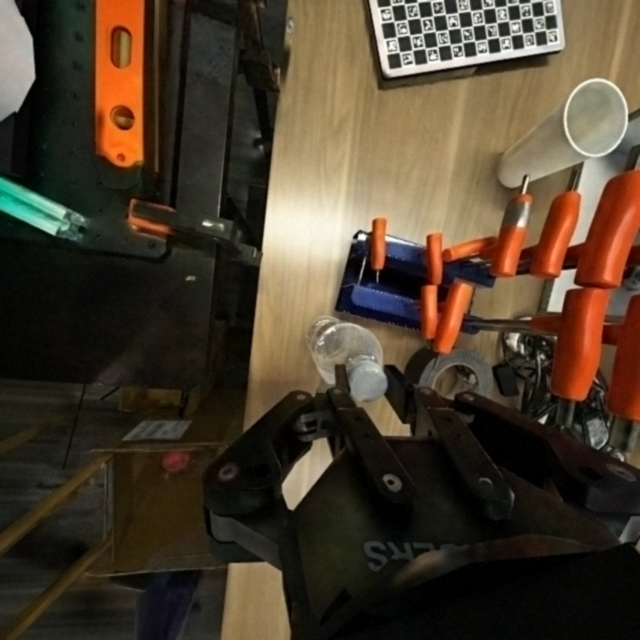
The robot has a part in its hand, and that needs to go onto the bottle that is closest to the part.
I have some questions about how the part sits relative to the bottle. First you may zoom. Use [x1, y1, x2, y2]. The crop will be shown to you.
[310, 320, 410, 420]
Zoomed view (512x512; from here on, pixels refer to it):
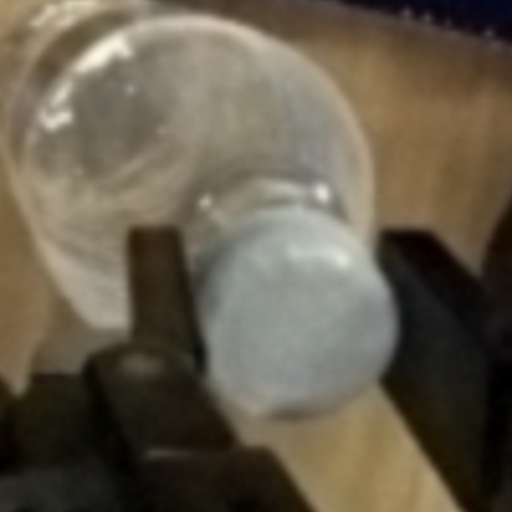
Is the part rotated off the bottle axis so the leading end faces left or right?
Right
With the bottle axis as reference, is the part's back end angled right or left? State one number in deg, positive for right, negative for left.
-6.1
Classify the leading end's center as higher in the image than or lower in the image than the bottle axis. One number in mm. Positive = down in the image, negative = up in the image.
+0.1
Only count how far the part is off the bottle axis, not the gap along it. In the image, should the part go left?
No
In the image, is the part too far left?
Yes
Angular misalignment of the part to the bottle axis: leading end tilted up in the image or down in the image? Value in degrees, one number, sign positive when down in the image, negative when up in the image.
-14.2
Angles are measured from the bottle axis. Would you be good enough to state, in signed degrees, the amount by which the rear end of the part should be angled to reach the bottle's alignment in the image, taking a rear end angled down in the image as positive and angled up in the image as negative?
-14.2°
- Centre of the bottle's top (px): (282, 260)
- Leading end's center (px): (280, 293)
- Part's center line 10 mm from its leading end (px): (295, 338)
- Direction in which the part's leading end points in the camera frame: [-0.01, -0.33, 0.94]
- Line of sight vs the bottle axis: 25.3 deg
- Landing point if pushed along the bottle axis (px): (250, 262)
